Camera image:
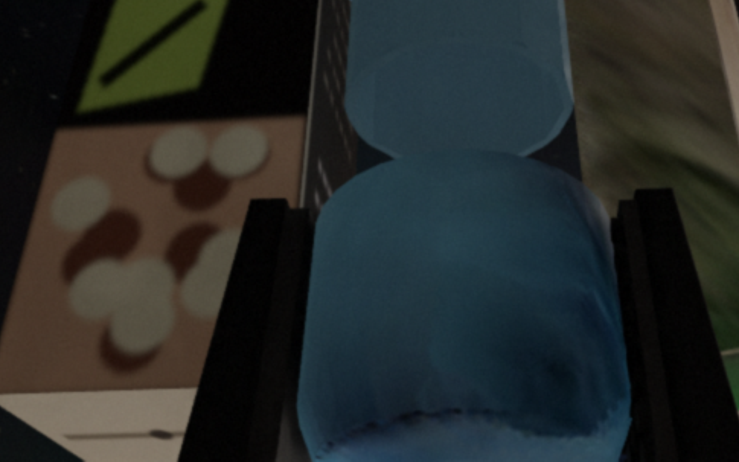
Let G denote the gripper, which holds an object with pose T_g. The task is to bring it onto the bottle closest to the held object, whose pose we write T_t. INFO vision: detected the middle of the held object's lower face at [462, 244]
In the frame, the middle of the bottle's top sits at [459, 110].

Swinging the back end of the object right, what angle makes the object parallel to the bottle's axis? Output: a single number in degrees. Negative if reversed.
+0.5

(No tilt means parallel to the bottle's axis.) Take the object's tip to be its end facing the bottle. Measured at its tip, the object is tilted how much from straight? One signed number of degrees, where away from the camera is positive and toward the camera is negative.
+6.7°

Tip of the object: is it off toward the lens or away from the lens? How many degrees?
Away from the lens, 6.7°

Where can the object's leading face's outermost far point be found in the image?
[463, 318]

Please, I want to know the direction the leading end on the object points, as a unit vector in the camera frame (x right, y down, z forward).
[0.01, -0.77, 0.64]

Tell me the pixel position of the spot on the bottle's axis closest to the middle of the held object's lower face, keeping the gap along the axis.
[461, 244]

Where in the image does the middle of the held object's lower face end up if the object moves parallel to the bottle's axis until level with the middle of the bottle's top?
[460, 110]

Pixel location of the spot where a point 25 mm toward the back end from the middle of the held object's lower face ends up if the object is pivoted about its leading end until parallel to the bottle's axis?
[466, 435]
